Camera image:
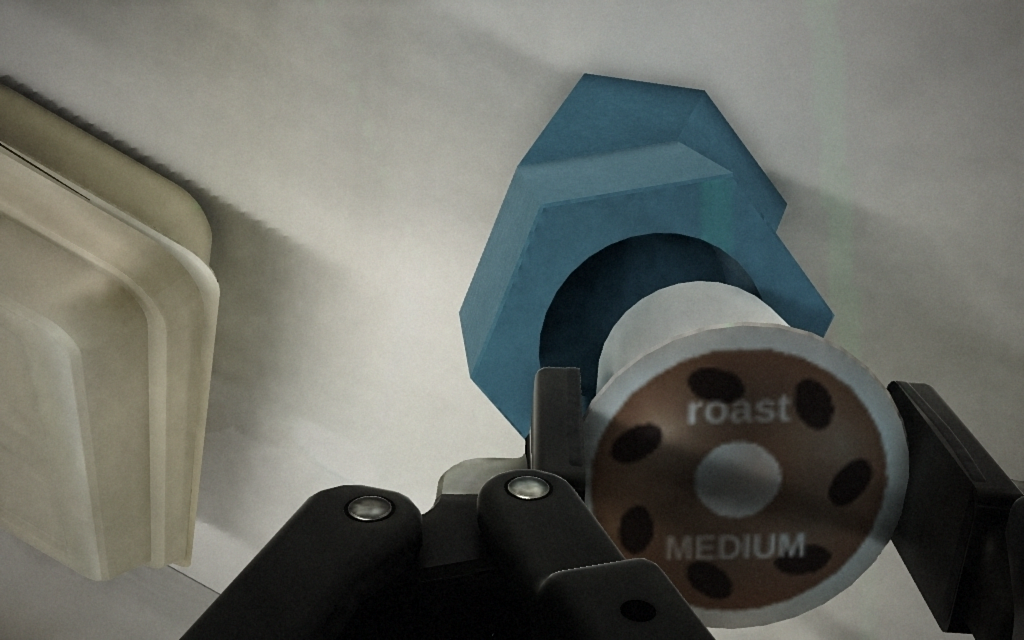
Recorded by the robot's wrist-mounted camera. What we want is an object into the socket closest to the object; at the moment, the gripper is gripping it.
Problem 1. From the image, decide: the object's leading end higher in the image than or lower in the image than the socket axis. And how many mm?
lower, 3.8 mm
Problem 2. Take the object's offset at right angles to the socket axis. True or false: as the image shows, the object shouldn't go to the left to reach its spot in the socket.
False
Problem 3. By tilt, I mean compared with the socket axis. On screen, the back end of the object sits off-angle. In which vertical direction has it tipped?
Down
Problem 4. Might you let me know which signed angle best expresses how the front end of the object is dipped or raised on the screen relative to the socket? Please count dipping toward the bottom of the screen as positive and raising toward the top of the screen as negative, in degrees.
-1.6°
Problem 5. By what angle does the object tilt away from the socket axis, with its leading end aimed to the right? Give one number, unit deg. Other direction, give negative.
7.2
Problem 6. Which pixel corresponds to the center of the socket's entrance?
(654, 347)
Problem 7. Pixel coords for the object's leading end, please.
(695, 372)
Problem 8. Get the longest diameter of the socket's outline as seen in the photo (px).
234 px
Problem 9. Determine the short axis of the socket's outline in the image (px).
214 px
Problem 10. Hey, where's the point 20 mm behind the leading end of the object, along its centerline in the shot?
(711, 416)
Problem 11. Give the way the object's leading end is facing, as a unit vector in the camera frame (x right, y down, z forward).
[0.02, -0.34, 0.94]
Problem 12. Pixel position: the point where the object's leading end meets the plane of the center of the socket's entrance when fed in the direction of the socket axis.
(689, 364)
